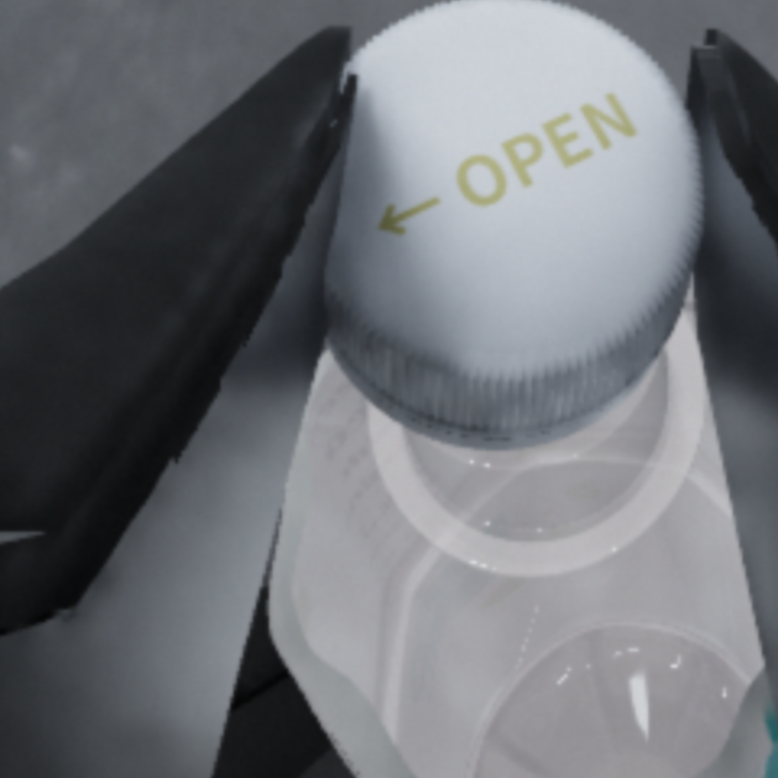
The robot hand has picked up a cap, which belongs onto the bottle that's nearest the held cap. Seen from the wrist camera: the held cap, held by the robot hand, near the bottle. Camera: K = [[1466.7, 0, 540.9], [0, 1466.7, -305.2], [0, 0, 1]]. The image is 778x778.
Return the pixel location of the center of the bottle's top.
(520, 318)
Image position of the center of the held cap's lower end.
(497, 250)
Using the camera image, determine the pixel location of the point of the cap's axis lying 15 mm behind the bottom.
(504, 165)
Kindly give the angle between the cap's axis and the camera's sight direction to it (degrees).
23.0 deg
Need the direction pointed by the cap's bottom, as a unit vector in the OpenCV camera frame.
[-0.06, 0.69, 0.72]
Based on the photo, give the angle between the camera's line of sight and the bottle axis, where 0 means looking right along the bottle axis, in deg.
25.8 deg
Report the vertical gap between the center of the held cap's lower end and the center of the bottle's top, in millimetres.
12.5 mm
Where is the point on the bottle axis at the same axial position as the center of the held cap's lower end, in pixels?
(504, 247)
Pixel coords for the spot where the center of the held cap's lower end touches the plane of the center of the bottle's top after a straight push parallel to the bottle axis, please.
(514, 322)
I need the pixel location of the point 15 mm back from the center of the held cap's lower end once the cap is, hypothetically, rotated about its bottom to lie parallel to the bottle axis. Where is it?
(473, 150)
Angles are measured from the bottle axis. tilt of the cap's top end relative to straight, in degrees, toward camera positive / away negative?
+6.4°
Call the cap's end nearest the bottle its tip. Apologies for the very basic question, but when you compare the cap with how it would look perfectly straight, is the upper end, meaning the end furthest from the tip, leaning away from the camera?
No
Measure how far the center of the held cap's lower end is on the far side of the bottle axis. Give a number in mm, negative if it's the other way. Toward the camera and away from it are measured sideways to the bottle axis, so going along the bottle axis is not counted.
-0.1
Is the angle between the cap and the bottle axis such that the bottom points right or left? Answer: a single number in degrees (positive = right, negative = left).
-7.7
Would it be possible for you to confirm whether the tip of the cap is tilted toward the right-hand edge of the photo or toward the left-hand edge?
It is tilted toward the left-hand edge.
